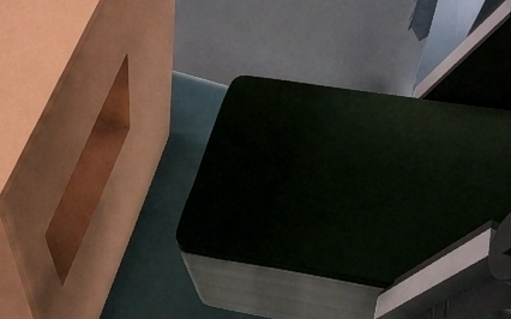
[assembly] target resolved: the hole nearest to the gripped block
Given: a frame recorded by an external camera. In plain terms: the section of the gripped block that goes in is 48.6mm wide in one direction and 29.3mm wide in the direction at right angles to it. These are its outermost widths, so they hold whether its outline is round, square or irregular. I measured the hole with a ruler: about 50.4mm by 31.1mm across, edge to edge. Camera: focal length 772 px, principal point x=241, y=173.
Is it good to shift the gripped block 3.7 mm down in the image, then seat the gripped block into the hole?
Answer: No. Tilt the gripped block's tail end 6° down in the image and 10° away from the camera, pivoting on its leading end. Twist it 3° counterclockwise, as seen from its tail end. Then make that move, and guide it straight in.

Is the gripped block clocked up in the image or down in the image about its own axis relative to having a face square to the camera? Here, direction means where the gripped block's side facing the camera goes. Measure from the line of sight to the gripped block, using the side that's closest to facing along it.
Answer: Up

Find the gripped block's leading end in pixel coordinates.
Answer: x=210, y=188

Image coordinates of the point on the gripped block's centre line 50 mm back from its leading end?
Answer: x=430, y=225

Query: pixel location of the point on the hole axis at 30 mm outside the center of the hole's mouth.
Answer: x=217, y=207

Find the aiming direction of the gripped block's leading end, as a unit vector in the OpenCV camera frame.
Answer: [-0.96, -0.15, 0.22]

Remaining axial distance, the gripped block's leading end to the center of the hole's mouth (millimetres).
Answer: 27.3 mm

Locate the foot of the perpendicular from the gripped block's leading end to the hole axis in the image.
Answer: x=206, y=204

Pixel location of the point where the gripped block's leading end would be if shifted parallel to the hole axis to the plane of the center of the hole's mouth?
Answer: x=98, y=157

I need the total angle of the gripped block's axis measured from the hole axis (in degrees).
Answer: 12°
